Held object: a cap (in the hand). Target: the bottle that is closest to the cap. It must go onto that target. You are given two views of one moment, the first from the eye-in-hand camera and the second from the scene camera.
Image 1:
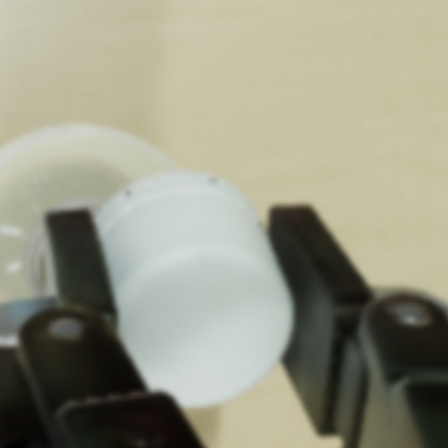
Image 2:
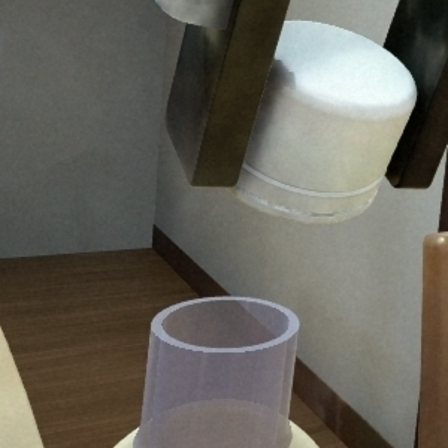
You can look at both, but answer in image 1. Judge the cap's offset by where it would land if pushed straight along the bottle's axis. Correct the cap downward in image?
Yes
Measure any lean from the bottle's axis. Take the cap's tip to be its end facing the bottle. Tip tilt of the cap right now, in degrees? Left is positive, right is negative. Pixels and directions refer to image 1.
+3°
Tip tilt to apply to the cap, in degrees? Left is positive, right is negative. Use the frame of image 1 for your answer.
-3°
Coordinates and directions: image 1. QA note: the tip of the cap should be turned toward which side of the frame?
Right
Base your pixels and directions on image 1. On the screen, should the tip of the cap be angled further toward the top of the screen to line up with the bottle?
No
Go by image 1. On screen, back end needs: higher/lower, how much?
Higher, 26°
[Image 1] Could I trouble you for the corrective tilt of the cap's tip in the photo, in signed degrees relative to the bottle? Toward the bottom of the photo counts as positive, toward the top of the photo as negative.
+26°
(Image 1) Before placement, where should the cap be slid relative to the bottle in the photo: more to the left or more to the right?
It should be slid more to the left.
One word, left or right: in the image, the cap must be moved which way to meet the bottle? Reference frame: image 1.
left
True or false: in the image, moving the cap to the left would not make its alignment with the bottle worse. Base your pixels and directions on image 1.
True
